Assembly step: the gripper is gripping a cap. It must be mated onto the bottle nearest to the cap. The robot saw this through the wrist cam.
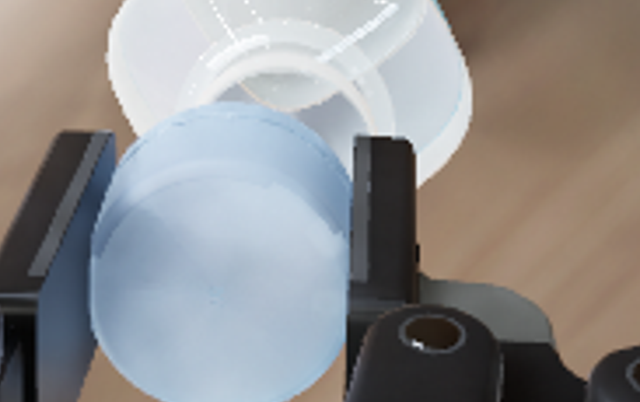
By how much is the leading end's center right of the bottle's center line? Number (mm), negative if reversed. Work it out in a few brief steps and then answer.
Leading end at (232, 221), bottle at (280, 165)
Gap along the axis ≈ 16.9 mm
Pushed straight on, it lands at (241, 177)
Its miss has a component of 36.8 px left
Scale that way ≈ 7.53 px/mm
Offset = 36.8 / 7.53 = 4.9 mm
=> -4.9
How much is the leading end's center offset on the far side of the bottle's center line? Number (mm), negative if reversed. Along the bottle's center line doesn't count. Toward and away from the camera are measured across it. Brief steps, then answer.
Leading end at (232, 221), bottle at (280, 165)
Gap along the axis ≈ 16.9 mm
Pushed straight on, it lands at (241, 177)
Its miss has a component of 17.0 px farther from the camera
Scale that way ≈ 7.54 px/mm
Offset = 17.0 / 7.54 = 2.3 mm
=> 2.3
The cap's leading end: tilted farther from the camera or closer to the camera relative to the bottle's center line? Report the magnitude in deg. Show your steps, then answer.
Leading end at (232, 221)
10 mm back along its center line: (224, 266)
If it were straight, that would be at (226, 253)
The difference has a component of 13.8 px farther from the camera
At about 8.87 px/mm, that's 13.8 / 8.87 = 1.6 mm
Its back end leans asin(1.6 / 10) = 9° that way, so its leading end points closer to the camera
=> closer, 9 deg
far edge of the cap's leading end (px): (215, 339)
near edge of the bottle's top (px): (295, 65)
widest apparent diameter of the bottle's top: 203 px
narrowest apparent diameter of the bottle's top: 198 px
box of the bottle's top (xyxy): [179, 65, 380, 266]
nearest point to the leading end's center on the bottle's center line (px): (275, 209)
